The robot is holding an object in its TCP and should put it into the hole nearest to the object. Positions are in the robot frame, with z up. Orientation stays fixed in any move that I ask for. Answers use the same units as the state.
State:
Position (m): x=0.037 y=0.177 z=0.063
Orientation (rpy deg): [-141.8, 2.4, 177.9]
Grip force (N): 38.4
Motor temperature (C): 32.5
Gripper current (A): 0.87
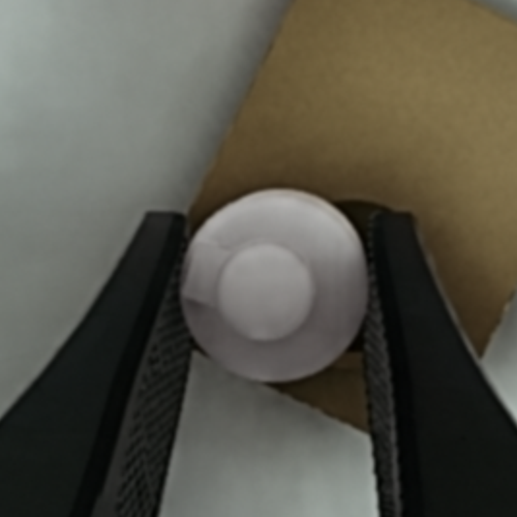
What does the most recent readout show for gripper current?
0.87 A
